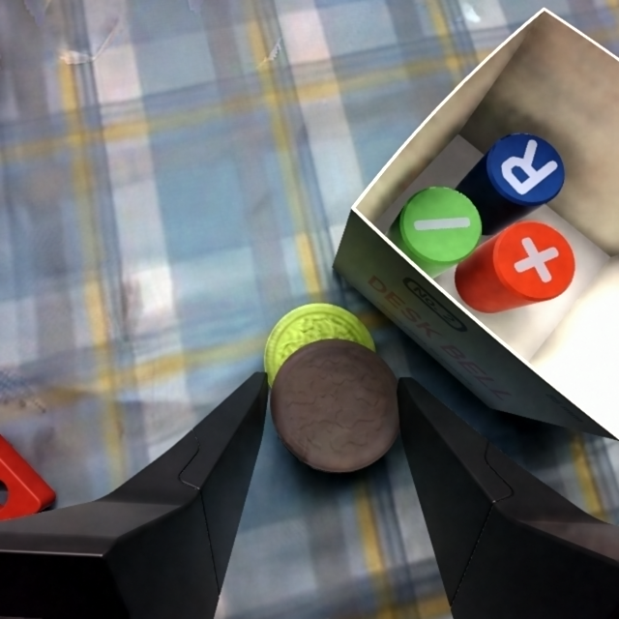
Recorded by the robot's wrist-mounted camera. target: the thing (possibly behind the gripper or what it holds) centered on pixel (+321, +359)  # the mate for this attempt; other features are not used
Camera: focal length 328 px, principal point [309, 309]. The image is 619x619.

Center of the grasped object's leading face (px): [335, 403]
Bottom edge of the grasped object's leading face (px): [337, 473]
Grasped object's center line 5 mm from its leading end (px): [336, 399]
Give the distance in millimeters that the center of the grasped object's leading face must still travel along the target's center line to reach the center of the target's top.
Can't tell exactly when looking along the axis: probably 5 to 19 mm. A look from the side would help.
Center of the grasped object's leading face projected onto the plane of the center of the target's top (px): [332, 399]
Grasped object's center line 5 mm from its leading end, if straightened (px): [336, 404]
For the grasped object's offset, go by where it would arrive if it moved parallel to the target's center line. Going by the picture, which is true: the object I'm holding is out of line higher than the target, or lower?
lower
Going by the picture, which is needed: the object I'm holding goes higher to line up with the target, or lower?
higher
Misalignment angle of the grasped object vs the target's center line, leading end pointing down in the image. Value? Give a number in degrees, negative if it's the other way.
22
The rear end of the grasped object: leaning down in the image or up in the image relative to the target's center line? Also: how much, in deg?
22° up
